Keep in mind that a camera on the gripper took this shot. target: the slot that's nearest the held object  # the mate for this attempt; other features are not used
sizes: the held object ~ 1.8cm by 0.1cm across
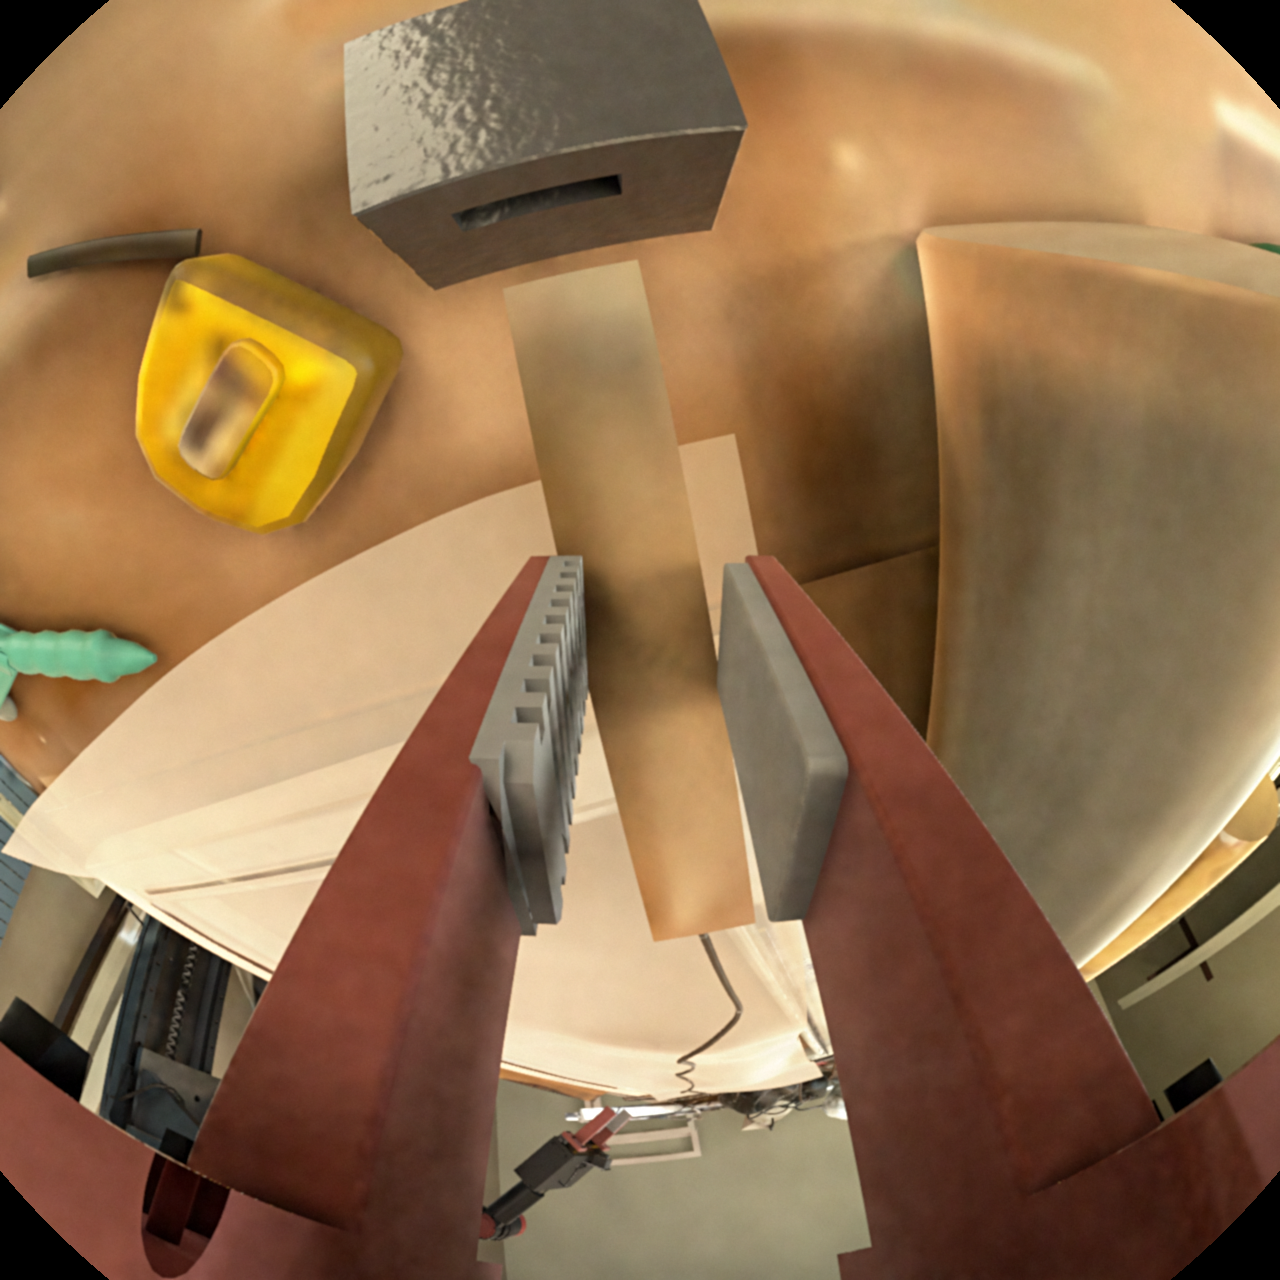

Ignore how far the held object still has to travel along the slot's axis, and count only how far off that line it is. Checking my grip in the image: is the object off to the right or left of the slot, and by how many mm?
Right, 2.1 mm
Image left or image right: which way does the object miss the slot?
Image right
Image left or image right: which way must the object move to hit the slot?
Image left
